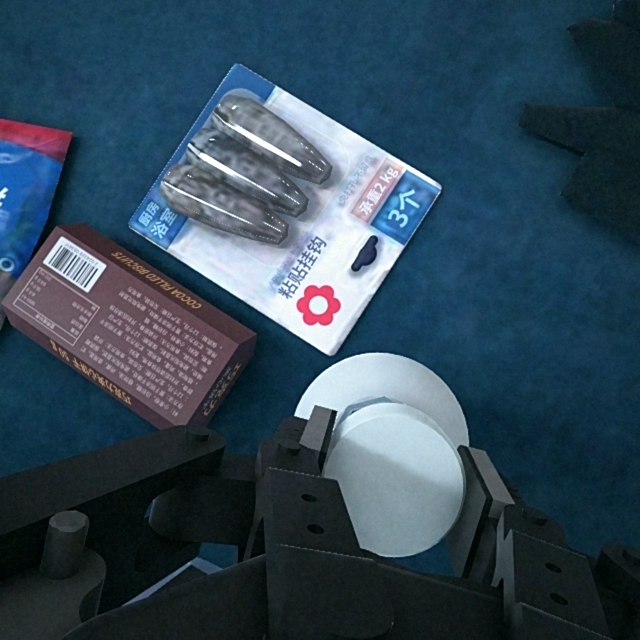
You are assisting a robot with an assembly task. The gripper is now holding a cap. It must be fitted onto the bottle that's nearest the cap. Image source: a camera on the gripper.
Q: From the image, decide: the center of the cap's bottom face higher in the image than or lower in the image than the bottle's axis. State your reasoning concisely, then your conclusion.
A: Leading end at (389, 468), bottle at (378, 446)
Gap along the axis ≈ 13.6 mm
Pushed straight on, it lands at (388, 464)
Its miss has a component of 18.2 px toward the bottom of the picture
Scale that way ≈ 3.42 px/mm
Offset = 18.2 / 3.42 = 5.3 mm
Answer: lower
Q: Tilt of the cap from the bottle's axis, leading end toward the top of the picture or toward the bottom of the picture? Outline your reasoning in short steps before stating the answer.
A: Leading end at (389, 468)
10 mm back along its center line: (391, 477)
If it were straight, that would be at (390, 471)
The difference has a component of 6.2 px toward the bottom of the picture
At about 4.0 px/mm, that's 6.2 / 4.0 = 1.6 mm
Its tail end leans asin(1.6 / 10) = 9° that way, so its leading end points toward the top of the picture
Answer: up
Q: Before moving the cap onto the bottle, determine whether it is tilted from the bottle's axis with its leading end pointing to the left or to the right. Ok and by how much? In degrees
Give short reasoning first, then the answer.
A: Leading end at (389, 468)
10 mm back along its center line: (391, 477)
If it were straight, that would be at (390, 471)
The difference has a component of 1.0 px to the right
At about 3.9 px/mm, that's 1.0 / 3.9 = 0.3 mm
Its tail end leans asin(0.3 / 10) = 2° that way, so its leading end points to the left
Answer: 2 degrees left
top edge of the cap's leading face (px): (388, 402)
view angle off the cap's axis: 13 degrees
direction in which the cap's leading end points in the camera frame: [0.07, 0.03, 1.00]
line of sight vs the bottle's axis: 2 degrees
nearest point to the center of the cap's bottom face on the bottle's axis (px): (378, 448)
